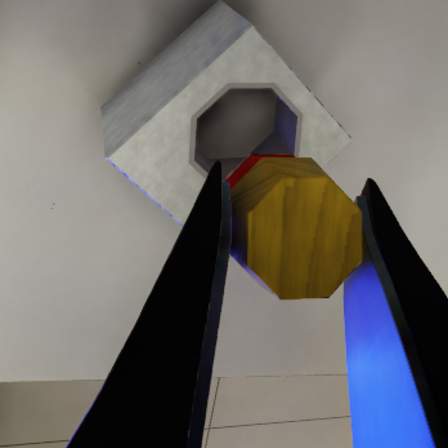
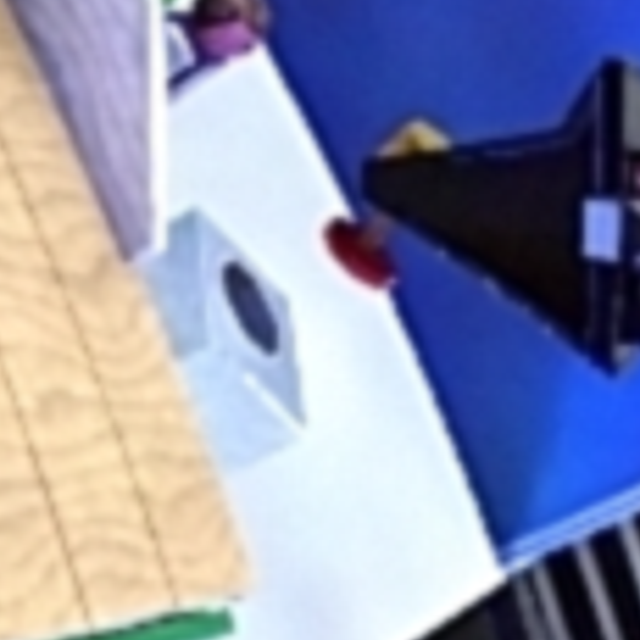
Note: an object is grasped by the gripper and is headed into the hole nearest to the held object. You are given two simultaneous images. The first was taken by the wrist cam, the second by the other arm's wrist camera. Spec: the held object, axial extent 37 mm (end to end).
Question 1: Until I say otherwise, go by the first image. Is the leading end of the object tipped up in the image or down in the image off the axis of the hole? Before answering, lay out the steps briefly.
Leading end at (268, 204)
30 mm back along its center line: (296, 229)
If it were straight, that would be at (318, 287)
The difference has a component of 54.8 px up in the image
At about 5.42 px/mm, that's 54.8 / 5.42 = 10.1 mm
Its tail end leans asin(10.1 / 30) = 20° that way, so its leading end points down in the image
=> down
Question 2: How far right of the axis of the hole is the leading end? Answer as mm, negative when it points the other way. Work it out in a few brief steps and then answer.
Leading end at (268, 204), hole at (247, 138)
Gap along the axis ≈ 33.3 mm
Pushed straight in, it lands at (233, 146)
Its miss has a component of 13.9 px left
Scale that way ≈ 3.76 px/mm
Offset = 13.9 / 3.76 = 3.7 mm
=> -3.7
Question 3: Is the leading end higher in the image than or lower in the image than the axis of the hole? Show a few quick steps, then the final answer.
Leading end at (268, 204), hole at (247, 138)
Gap along the axis ≈ 33.3 mm
Pushed straight in, it lands at (233, 146)
Its miss has a component of 6.2 px down in the image
Scale that way ≈ 3.6 px/mm
Offset = 6.2 / 3.6 = 1.7 mm
=> lower
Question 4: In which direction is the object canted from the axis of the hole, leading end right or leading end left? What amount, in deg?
6° right
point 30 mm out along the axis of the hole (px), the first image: (280, 187)
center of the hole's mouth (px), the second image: (251, 308)
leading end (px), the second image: (355, 258)
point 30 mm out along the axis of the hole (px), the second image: (344, 255)
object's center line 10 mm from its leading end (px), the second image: (378, 229)
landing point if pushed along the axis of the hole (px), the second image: (250, 317)
